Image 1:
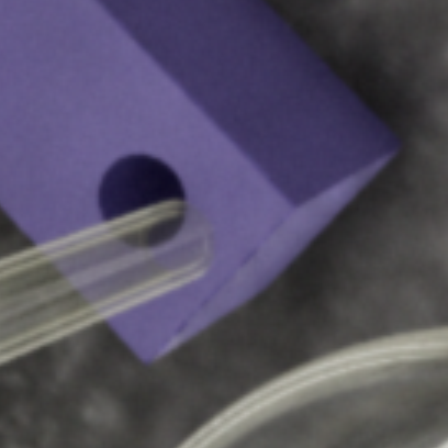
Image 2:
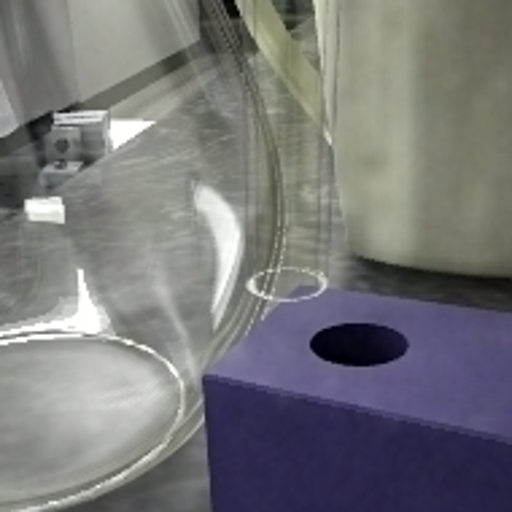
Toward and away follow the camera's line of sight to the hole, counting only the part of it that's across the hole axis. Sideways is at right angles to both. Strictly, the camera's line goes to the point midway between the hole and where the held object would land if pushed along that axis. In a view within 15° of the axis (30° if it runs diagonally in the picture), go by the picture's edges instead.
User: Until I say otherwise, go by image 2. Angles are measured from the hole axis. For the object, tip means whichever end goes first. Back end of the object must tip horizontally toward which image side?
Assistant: Left

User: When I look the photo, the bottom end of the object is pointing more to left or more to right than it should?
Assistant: left

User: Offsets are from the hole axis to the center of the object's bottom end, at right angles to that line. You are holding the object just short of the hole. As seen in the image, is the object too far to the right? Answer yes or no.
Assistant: No

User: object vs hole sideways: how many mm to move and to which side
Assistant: 8.8 mm, right

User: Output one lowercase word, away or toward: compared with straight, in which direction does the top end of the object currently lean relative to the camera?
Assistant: toward

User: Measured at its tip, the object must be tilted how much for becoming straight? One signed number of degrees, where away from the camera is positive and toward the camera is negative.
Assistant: -3°

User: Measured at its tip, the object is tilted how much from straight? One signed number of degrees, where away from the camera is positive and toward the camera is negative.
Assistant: +3°
